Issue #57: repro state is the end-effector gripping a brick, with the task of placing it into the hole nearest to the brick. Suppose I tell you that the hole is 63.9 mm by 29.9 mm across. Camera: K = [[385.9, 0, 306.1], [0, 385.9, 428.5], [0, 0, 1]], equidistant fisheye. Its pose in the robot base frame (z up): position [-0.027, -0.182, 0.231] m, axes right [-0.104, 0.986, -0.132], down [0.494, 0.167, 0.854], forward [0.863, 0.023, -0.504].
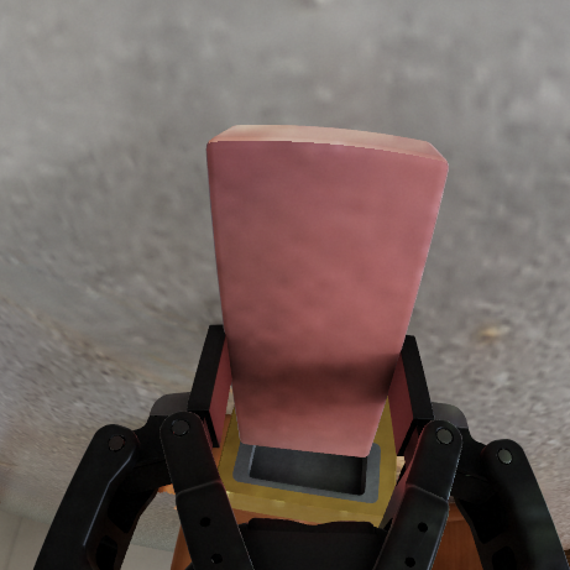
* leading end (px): (306, 430)
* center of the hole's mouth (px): (309, 461)
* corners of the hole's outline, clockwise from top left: (257, 428), (368, 447), (364, 496), (246, 476)
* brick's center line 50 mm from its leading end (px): (312, 352)
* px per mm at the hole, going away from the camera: 1.7
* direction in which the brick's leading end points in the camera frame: [-0.05, 0.59, 0.80]
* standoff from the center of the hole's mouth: 3.07 cm
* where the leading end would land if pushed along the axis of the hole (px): (300, 458)
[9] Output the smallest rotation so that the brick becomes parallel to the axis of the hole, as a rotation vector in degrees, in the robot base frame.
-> [0, 6, -4]
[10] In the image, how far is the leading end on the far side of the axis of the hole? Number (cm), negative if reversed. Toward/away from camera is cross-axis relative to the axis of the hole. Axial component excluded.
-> 0.09
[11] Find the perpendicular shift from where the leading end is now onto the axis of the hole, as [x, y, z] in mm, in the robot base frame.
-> [0.0, 5.1, 1.2]
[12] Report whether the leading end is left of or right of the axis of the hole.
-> left
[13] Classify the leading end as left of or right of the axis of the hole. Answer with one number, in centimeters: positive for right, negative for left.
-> -0.52
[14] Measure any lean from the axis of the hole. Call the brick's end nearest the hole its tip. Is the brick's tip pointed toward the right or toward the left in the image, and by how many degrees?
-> Toward the right, 4.6°
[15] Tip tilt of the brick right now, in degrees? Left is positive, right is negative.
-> -4.6°
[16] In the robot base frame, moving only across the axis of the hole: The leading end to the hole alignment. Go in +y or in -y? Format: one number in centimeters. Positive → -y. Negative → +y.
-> -0.51
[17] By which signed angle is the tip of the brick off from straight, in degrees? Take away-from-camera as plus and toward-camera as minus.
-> -5.9°
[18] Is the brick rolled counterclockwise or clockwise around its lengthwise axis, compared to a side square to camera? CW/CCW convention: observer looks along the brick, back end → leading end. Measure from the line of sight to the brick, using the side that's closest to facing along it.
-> clockwise
